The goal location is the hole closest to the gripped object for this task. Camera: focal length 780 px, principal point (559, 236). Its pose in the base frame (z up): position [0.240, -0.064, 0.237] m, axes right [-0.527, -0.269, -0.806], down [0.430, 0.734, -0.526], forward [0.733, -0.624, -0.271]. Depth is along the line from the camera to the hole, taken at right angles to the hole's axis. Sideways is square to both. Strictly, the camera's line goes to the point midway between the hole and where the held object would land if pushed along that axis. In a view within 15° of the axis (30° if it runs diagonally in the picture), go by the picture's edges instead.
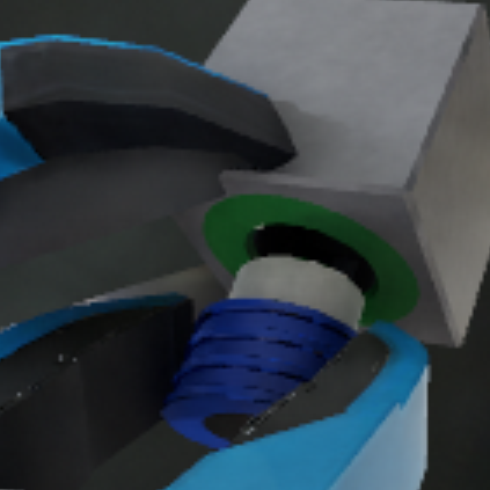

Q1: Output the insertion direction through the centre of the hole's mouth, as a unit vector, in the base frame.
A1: [0.00, -0.99, 0.11]

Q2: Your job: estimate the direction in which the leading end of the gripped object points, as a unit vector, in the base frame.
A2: [0.02, -0.98, 0.21]

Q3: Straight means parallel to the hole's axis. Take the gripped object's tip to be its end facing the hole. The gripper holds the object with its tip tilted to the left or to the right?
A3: The tip is tilted to the left.

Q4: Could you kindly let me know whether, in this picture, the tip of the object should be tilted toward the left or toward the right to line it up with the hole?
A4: The tip should be tilted toward the right.
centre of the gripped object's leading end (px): (302, 287)
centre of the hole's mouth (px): (312, 265)
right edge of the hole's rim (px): (374, 290)
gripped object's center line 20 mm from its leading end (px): (280, 358)
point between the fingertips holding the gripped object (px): (285, 369)
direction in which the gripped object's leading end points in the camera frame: [0.08, -0.82, 0.57]
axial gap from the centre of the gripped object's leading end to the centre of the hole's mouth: 7.1 mm
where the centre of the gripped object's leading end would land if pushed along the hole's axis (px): (312, 265)
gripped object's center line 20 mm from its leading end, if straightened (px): (272, 355)
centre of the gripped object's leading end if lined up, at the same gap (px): (302, 287)
